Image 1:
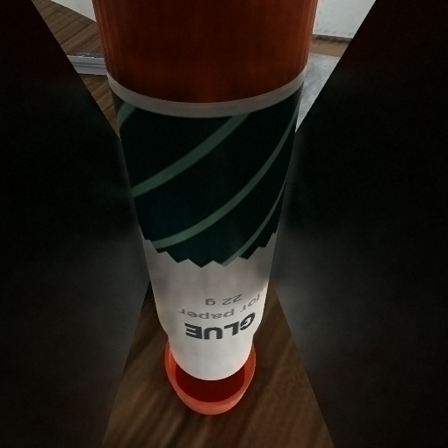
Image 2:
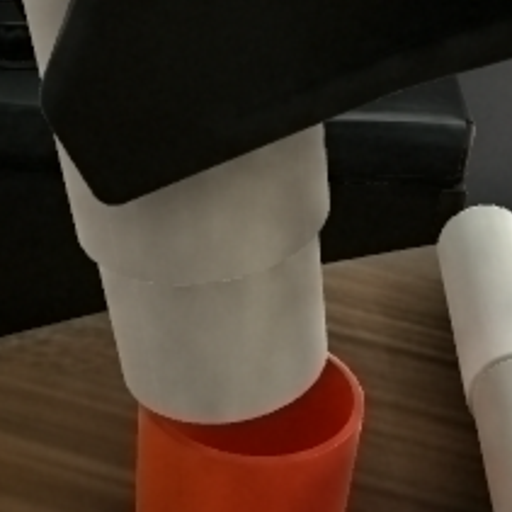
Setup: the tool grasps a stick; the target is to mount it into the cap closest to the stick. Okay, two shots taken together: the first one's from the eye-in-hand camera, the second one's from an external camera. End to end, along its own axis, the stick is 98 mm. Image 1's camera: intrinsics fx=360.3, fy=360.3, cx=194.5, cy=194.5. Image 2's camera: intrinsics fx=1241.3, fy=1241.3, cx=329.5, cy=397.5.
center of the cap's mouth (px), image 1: (209, 355)
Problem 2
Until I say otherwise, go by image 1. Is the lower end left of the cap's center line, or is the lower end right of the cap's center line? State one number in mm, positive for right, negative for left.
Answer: 0.2
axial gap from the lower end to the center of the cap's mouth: 5.3 mm
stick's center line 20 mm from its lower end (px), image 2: (202, 205)
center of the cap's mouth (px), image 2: (253, 390)
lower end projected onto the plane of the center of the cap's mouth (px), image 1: (210, 341)
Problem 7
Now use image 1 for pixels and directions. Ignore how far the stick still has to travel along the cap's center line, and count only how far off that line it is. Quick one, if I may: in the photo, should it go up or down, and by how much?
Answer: Down, 3.7 mm
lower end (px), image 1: (210, 337)
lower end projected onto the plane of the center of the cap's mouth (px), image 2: (222, 391)
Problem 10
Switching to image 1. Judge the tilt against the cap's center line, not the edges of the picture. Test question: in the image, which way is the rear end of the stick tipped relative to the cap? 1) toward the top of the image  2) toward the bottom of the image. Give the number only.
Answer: 1
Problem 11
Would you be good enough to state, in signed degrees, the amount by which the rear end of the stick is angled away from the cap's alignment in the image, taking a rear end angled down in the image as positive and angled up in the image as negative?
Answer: -11°
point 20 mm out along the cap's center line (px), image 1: (209, 336)
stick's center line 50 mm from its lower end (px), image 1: (208, 216)
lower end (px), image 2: (225, 355)
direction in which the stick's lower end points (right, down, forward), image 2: [0.06, 0.76, 0.65]
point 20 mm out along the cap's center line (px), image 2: (269, 244)
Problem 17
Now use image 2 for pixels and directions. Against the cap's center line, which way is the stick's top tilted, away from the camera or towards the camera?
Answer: towards
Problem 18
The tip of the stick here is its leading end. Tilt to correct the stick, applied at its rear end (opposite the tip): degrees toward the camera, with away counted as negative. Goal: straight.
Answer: -4°
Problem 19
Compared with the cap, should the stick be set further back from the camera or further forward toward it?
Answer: Further back
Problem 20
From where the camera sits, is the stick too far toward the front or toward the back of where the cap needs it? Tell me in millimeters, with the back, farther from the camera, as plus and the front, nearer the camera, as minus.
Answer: -0.9 mm
